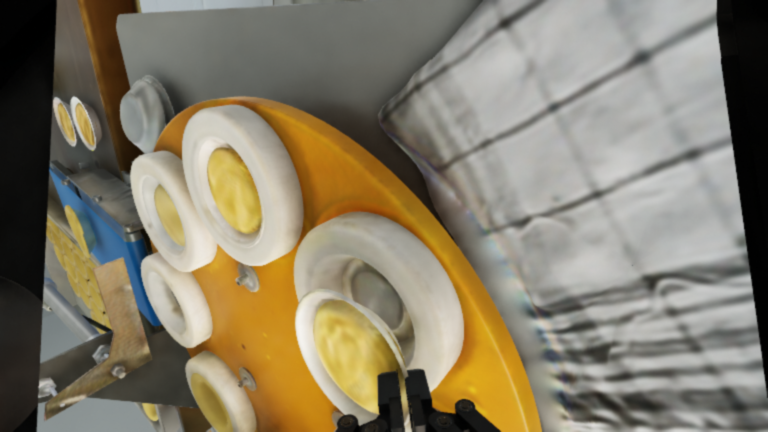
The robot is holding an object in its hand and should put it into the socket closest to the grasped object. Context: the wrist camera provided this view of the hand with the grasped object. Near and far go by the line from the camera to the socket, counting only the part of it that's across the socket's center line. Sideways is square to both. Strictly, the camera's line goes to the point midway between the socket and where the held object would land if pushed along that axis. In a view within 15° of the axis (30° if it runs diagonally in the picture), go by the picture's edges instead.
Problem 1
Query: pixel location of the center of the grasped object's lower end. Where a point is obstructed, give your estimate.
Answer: (367, 345)
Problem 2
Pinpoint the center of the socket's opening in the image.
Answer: (359, 316)
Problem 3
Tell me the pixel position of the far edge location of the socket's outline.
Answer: (332, 339)
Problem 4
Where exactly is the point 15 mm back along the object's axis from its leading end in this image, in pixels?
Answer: (346, 363)
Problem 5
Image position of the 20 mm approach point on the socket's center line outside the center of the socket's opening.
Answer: (332, 336)
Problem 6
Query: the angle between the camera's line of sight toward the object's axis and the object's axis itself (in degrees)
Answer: 56.7°
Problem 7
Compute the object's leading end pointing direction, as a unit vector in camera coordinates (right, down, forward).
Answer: [0.63, -0.31, 0.71]
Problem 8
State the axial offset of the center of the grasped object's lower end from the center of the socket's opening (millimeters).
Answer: 9.1 mm
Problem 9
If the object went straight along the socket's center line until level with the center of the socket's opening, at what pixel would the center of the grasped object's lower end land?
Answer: (378, 335)
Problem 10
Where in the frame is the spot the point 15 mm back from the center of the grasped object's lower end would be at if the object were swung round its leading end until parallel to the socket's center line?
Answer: (346, 363)
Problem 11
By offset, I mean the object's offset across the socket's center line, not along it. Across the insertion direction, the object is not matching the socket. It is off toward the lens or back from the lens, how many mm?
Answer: Toward the lens, 3.3 mm.
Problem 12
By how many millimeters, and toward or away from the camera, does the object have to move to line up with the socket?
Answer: 3.3 mm away from the camera.
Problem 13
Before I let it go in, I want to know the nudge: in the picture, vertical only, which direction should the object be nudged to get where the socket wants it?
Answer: Up
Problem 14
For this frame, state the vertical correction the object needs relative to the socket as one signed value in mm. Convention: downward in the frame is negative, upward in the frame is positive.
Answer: +13.9 mm
